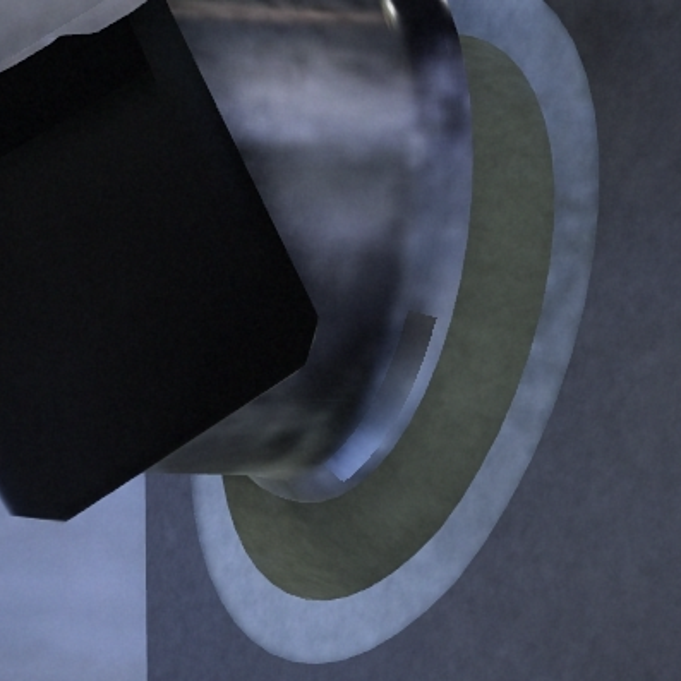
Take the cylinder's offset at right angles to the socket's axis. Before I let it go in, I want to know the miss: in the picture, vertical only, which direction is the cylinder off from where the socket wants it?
Up
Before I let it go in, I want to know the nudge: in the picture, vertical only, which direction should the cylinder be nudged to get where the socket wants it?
Down
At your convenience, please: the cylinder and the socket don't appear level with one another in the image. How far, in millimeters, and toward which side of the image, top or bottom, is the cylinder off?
Toward the top, 6.0 mm
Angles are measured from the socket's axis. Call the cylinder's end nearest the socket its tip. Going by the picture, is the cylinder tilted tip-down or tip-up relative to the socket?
tip-up
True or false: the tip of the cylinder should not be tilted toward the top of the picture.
True
